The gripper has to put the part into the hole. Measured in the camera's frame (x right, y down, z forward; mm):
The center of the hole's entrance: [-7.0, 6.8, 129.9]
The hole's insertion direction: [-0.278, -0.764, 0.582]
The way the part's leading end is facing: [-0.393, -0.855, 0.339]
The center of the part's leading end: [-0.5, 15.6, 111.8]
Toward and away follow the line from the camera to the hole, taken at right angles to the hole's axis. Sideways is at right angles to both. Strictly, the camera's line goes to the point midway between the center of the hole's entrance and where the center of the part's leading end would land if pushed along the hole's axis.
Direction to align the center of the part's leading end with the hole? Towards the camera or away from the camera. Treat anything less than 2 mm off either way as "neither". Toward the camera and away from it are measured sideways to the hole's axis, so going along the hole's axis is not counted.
Away

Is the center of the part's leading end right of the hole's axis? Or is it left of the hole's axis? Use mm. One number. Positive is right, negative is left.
2.4

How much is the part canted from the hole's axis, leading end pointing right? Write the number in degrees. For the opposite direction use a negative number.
-5

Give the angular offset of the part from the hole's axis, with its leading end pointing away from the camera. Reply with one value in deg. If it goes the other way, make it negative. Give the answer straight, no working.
-15
